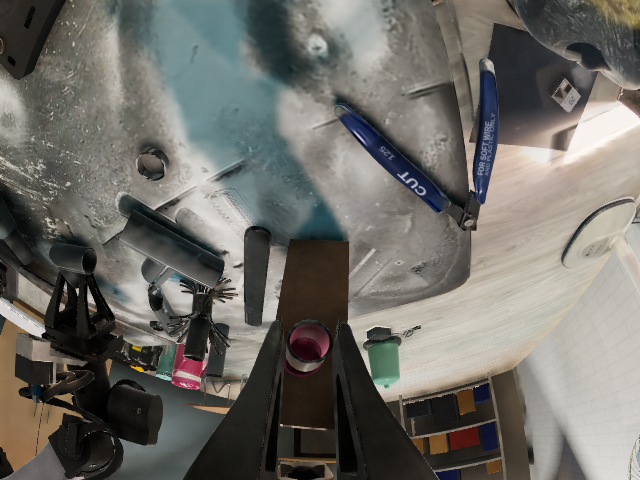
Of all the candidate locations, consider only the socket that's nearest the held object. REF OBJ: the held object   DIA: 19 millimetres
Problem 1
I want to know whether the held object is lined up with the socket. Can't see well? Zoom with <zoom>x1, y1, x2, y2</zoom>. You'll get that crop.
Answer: <zoom>270, 320, 370, 420</zoom>
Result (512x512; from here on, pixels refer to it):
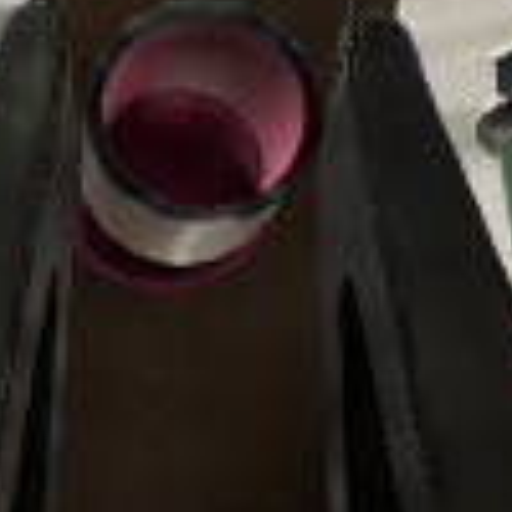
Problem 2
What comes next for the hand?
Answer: Tilt the held object's rear end 7.2° to the left and 7.7° further from the camera, pivoting on its leading end. Move the held object 2.0 mm to the left and 6.7 mm further from the camera. Then slide it straight in.
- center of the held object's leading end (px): [179, 169]
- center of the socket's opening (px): [163, 186]
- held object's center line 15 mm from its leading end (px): [193, 134]
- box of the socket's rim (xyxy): [66, 97, 262, 279]
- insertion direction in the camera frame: [0.02, 0.65, 0.76]
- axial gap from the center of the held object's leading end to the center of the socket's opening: 25.9 mm
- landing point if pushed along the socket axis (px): [195, 236]
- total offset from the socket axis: 7.0 mm
